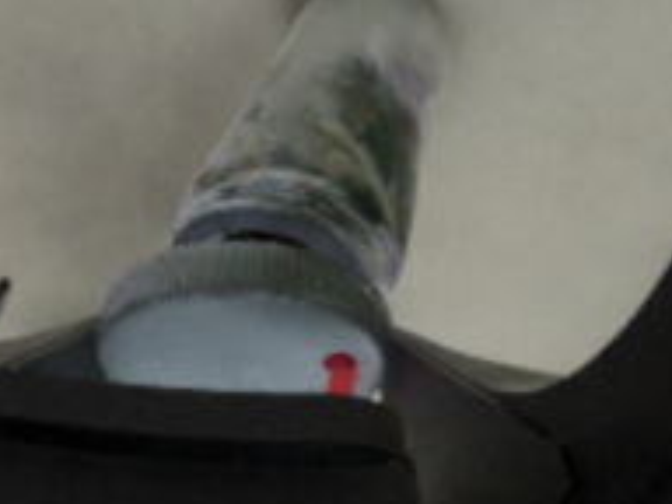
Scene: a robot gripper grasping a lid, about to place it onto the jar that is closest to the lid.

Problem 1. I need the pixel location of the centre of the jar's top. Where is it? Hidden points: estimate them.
(268, 292)

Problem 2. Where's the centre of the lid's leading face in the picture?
(246, 323)

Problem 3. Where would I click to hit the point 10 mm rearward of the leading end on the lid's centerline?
(243, 368)

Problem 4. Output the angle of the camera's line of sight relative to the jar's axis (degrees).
47

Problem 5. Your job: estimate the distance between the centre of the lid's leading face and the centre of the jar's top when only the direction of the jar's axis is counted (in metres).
0.0150

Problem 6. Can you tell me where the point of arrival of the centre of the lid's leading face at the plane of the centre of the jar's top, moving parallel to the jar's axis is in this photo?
(269, 272)

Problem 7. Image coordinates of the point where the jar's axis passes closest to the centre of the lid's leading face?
(245, 343)

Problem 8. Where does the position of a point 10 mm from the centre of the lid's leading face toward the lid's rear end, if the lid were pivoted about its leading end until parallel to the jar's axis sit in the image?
(228, 361)

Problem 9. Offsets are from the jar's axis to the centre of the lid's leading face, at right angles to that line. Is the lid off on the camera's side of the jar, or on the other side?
the camera's side

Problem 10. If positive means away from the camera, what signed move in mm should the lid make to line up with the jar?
+5.6 mm

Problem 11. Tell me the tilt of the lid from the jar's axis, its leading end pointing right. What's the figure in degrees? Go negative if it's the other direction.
-17

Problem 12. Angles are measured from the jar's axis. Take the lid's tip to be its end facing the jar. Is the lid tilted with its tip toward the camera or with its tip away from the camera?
It's tilted 6° with its tip toward the camera.

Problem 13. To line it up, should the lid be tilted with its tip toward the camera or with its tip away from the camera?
Tilt it 6° with its tip away from the camera.
